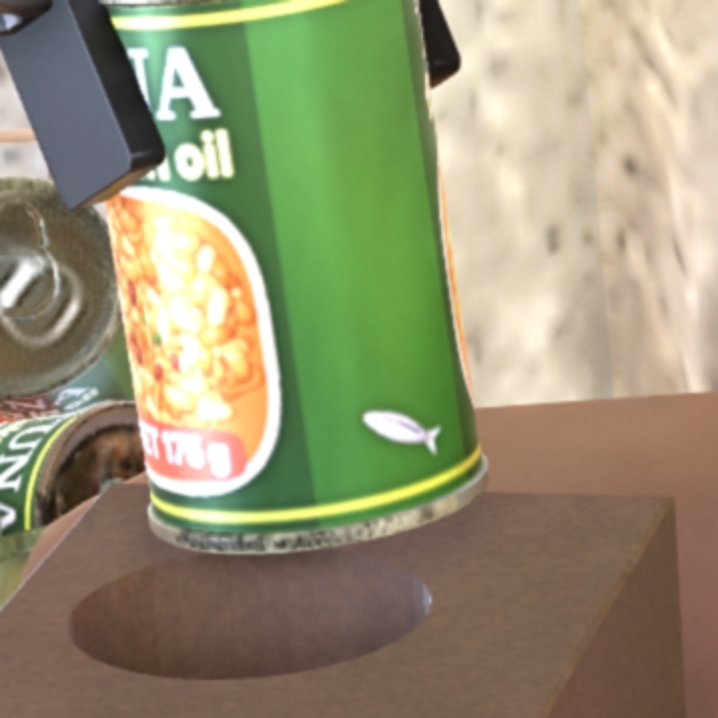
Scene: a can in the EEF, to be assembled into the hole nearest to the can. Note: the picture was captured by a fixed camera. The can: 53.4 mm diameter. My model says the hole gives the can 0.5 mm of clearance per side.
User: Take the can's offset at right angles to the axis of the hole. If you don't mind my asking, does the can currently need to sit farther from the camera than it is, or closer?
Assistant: closer
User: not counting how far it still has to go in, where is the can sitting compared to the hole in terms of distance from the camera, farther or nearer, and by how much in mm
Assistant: farther, 35 mm
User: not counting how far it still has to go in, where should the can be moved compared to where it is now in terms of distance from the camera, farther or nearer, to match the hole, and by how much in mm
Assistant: nearer, 35 mm
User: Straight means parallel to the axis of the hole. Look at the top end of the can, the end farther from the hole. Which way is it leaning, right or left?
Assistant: Left
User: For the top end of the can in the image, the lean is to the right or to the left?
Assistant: left
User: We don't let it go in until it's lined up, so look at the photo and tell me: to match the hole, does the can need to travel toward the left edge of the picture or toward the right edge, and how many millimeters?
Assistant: Toward the left edge, 12 mm
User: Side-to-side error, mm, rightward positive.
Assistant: 12 mm
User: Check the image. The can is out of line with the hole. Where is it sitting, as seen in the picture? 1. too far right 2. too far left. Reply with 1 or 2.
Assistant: 1
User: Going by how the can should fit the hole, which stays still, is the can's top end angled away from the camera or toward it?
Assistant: The top end is angled 4 degrees away from the camera.
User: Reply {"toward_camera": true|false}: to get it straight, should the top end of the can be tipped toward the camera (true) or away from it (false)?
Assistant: {"toward_camera": true}
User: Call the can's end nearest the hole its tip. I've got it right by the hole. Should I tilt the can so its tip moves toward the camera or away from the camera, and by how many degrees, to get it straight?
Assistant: Tip away from the camera, 4°
